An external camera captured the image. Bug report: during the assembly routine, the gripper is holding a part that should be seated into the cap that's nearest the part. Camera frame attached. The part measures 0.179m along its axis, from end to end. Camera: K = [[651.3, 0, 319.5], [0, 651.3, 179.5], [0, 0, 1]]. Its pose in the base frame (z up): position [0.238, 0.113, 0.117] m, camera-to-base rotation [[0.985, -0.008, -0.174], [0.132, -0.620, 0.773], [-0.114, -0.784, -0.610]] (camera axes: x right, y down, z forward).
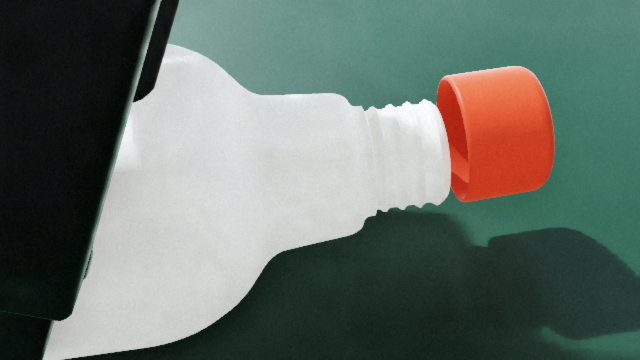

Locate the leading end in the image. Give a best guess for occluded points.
(438, 151)
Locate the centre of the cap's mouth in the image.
(451, 139)
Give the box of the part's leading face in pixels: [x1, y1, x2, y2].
[426, 99, 452, 202]
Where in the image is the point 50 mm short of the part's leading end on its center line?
(221, 179)
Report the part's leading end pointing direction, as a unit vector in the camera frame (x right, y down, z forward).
[0.99, -0.13, 0.03]
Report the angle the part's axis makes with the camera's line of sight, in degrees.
77 deg
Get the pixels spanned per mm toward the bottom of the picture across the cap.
4.4
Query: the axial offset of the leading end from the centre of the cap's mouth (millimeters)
3.2 mm
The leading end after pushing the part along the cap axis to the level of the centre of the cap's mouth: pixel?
(452, 149)
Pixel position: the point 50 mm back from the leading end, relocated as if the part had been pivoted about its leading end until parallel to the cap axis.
(222, 185)
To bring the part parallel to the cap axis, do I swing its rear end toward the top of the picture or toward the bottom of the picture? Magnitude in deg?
Down, 1 deg
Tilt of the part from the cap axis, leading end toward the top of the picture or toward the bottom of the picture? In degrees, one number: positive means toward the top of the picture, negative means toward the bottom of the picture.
-1
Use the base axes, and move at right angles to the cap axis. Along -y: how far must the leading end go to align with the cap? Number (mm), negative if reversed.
-0.4
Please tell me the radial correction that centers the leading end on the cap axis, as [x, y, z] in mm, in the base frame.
[-0.1, 0.4, 2.4]
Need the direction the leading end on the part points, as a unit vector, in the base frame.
[0.97, 0.24, -0.03]
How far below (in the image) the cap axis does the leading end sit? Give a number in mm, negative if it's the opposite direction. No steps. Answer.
+2.2
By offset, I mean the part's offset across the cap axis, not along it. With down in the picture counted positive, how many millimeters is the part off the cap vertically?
2.2 mm
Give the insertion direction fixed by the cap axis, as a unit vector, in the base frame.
[0.97, 0.24, 0.00]
